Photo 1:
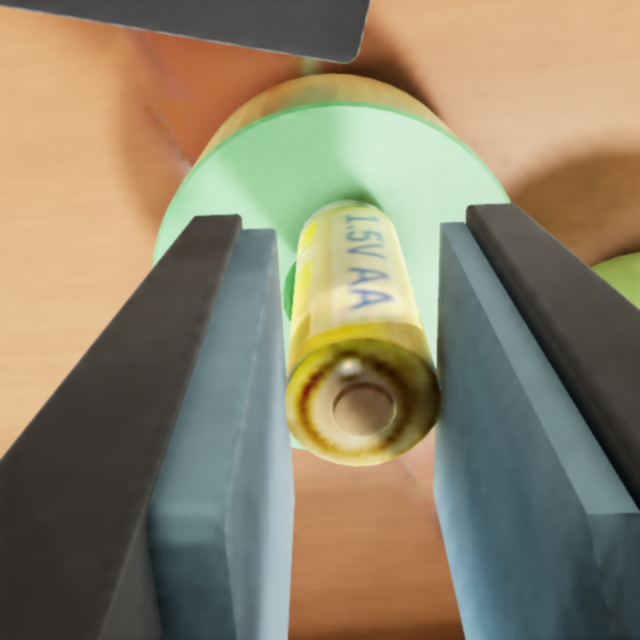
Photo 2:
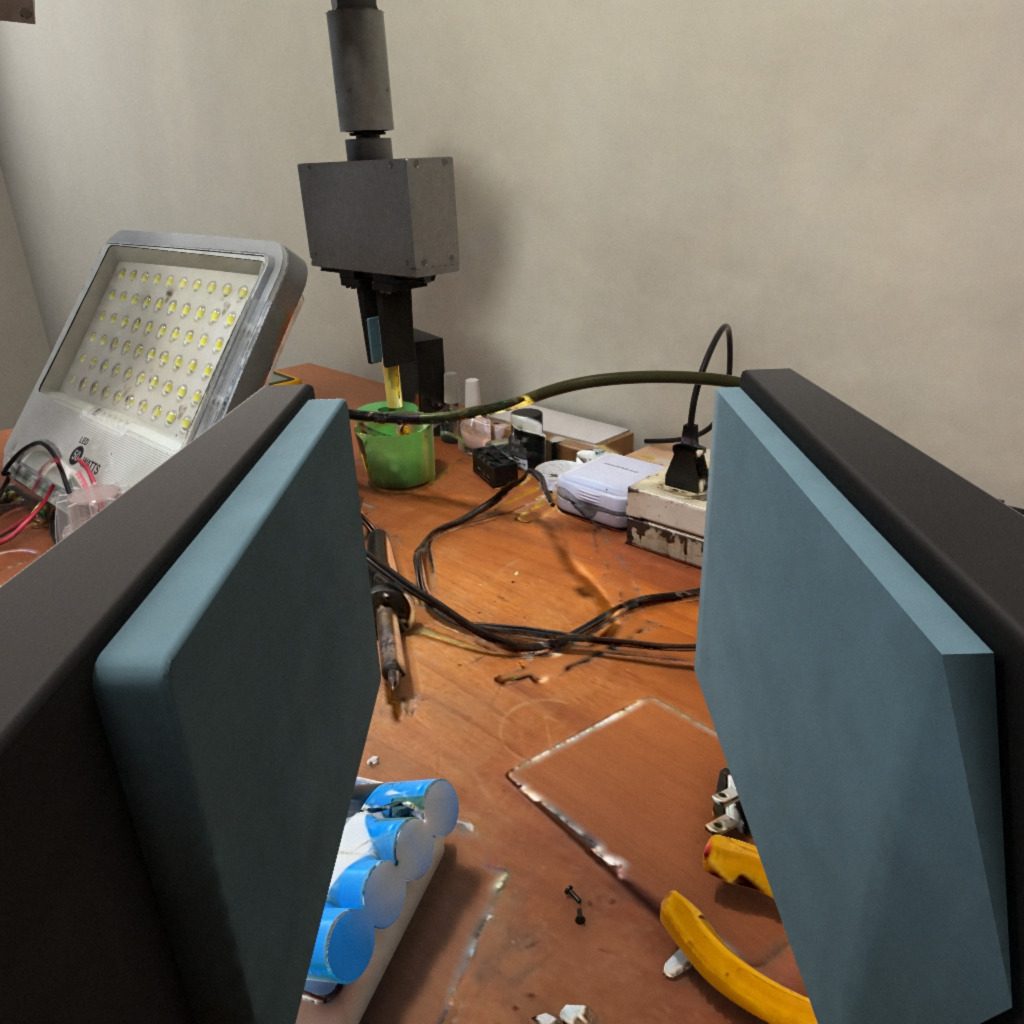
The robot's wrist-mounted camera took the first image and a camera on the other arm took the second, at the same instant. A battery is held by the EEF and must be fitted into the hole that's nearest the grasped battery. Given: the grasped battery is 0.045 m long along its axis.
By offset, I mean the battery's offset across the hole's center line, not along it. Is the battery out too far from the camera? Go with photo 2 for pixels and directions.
Yes
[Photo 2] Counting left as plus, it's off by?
-7.4 mm
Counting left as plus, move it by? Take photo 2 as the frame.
7.4 mm
